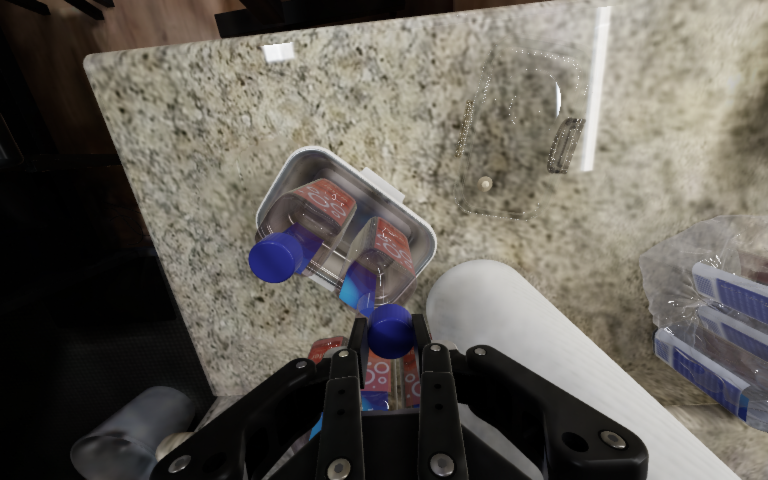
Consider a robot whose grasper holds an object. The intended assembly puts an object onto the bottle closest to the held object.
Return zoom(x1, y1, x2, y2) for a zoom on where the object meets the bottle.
zoom(320, 250, 460, 390)
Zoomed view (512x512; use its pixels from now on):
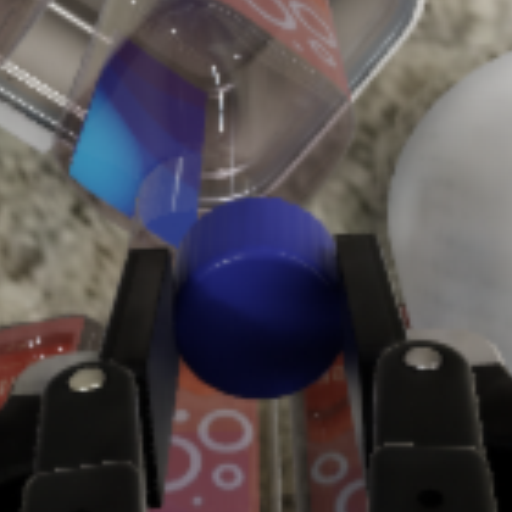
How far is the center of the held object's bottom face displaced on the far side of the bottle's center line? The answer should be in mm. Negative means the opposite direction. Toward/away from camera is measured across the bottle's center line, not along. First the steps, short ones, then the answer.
Leading end at (257, 272), bottle at (191, 267)
Gap along the axis ≈ 5.9 mm
Pushed straight on, it lands at (257, 252)
Its miss has a component of 17.3 px to the near side
Scale that way ≈ 4.44 px/mm
Offset = 17.3 / 4.44 = 3.9 mm
Answer: -3.9
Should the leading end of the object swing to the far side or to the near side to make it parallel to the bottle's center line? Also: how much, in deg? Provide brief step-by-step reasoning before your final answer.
Leading end at (257, 272)
10 mm back along its center line: (258, 305)
If it were straight, that would be at (258, 307)
The difference has a component of 2.7 px to the near side
At about 4.77 px/mm, that's 2.7 / 4.77 = 0.6 mm
Its back end leans asin(0.6 / 10) = 3° that way, so its leading end points to the far side
Answer: 3 degrees to the near side
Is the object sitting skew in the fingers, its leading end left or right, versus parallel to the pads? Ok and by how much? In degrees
0 degrees
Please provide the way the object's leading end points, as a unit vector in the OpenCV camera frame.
[0.01, -0.27, 0.96]
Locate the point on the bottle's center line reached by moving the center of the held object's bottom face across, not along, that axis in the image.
(190, 287)
